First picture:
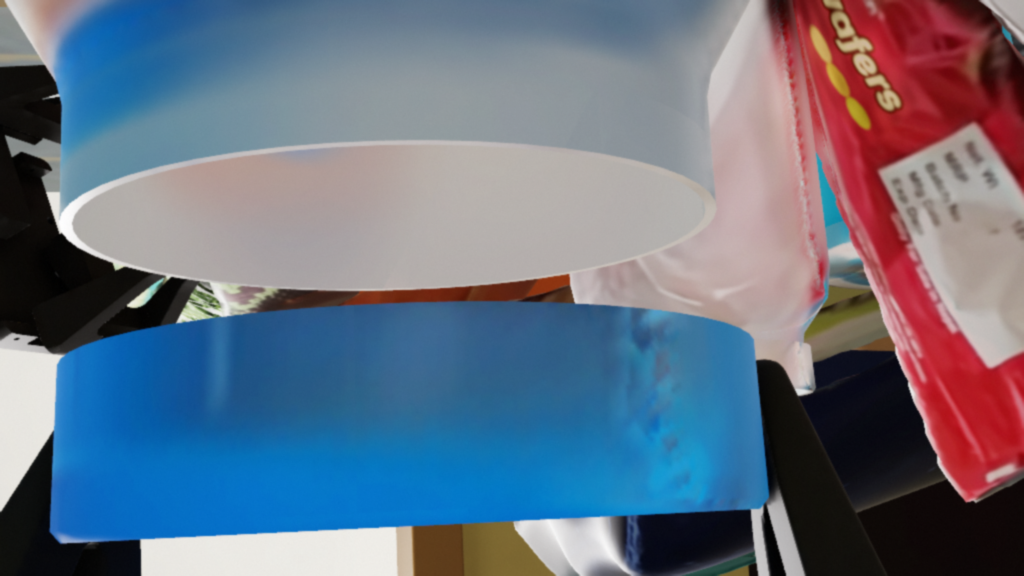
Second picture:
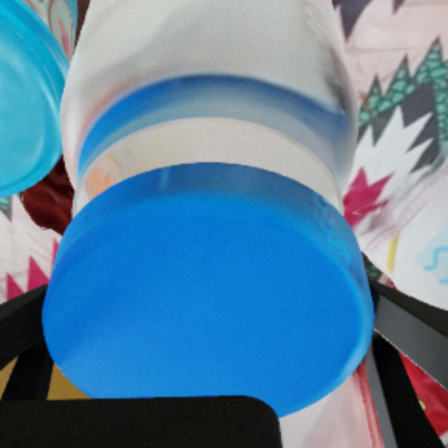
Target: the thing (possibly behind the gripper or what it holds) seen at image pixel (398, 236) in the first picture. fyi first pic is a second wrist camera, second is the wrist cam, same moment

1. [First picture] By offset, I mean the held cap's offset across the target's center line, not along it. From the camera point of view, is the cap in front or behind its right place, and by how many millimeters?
Behind, 5.4 mm
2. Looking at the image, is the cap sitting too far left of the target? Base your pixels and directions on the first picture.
No
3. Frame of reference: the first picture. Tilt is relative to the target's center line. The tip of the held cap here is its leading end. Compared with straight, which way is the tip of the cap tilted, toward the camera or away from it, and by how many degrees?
Away from the camera, 2°
